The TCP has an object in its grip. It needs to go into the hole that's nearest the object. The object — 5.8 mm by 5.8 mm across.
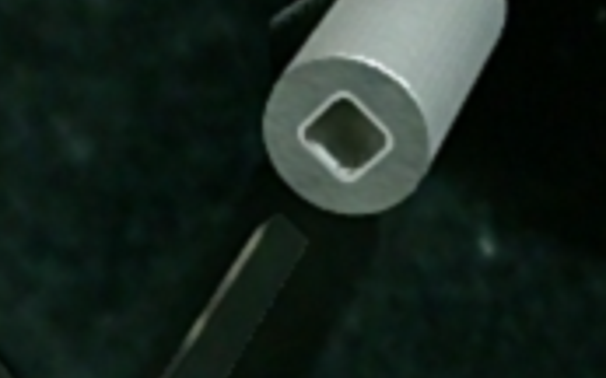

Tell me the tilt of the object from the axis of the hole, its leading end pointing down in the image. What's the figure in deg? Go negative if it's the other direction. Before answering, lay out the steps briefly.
Leading end at [282, 235]
20 mm back along its center line: [235, 310]
If it were straight, that would be at [234, 311]
The difference has a component of 1.6 px up in the image
At about 7.01 px/mm, that's 1.6 / 7.01 = 0.2 mm
Its back end leans asin(0.2 / 20) = 1° that way, so its leading end points down in the image
Final answer: 1
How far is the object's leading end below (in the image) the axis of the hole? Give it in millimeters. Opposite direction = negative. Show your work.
Leading end at [282, 235], hole at [345, 137]
Gap along the axis ≈ 36.3 mm
Pushed straight in, it lands at [357, 118]
Its miss has a component of 21.0 px up in the image
Scale that way ≈ 6.29 px/mm
Offset = 21.0 / 6.29 = 3.3 mm
Final answer: -3.3
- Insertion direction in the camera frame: [0.31, -0.55, 0.78]
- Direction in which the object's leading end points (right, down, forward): [0.30, -0.54, 0.79]
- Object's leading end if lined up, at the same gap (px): [270, 255]
